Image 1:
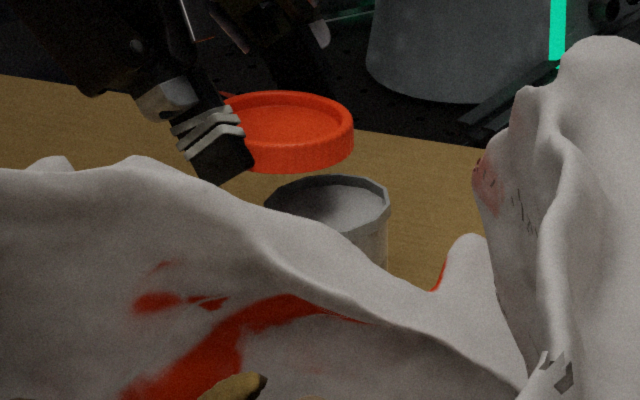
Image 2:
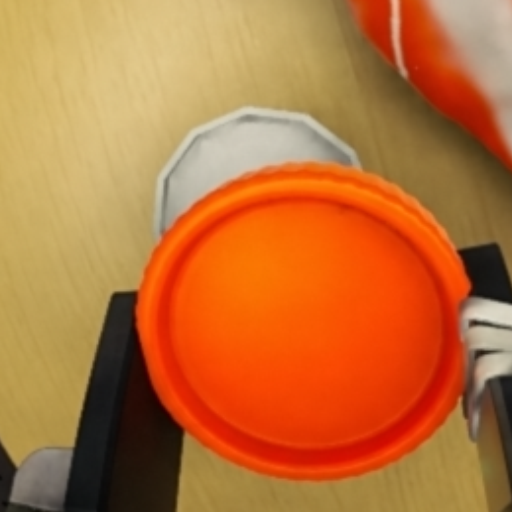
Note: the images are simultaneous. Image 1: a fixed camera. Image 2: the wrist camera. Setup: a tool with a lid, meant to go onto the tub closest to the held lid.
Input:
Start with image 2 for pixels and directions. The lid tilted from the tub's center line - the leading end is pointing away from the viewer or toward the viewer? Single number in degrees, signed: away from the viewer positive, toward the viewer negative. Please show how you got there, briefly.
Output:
If it were straight, the lid would be seen about 24° from end-on
It's seen about 23° from end-on
Its back end leans 24 - 23 = 1° toward the viewer, so its leading end points away from the viewer
=> 1
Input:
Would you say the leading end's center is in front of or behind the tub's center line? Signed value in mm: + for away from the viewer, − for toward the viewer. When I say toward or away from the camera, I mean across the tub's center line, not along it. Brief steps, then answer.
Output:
Image 2: leading end at [307, 322], tub at [262, 221]
Image 1: leading end at [279, 143], tub at [326, 203]
Let g be the gap along the axis, d the offset away from image 2's camera, and s the offset to the right in image 2
s ≈ 10.1 mm
In image 2 it looks 13.0 mm out along the axis: 0.24 g + 0.95 d - 0.21 s = 13.0
In image 1 it looks 22.1 mm out along the axis: 0.88 g + 0.4 d - 0.25 s = 22.1
Solving: g = 23.4 mm, d = 10.0 mm
=> 10.0
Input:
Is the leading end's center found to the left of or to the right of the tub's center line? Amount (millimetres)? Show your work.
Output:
Leading end at [307, 322], tub at [262, 221]
Gap along the axis ≈ 23.4 mm
Pushed straight on, it lands at [306, 275]
Its miss has a component of 50.6 px to the right
Scale that way ≈ 5.0 px/mm
Offset = 50.6 / 5.0 = 10.1 mm
=> 10.1 mm right
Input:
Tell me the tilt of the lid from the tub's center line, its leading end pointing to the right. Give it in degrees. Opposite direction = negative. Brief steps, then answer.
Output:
Leading end at [307, 322]
10 mm back along its center line: [300, 348]
If it were straight, that would be at [308, 350]
The difference has a component of 8.3 px to the left
At about 7.12 px/mm, that's 8.3 / 7.12 = 1.2 mm
Its back end leans asin(1.2 / 10) = 7° that way, so its leading end points to the right
=> 7
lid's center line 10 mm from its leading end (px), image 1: [280, 117]
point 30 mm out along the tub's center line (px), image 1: [318, 126]
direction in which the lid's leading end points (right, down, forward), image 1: [-0.02, 0.90, 0.43]
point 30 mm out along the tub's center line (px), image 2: [246, 267]
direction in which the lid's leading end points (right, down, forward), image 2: [0.13, -0.02, 0.99]
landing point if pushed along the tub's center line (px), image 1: [286, 202]
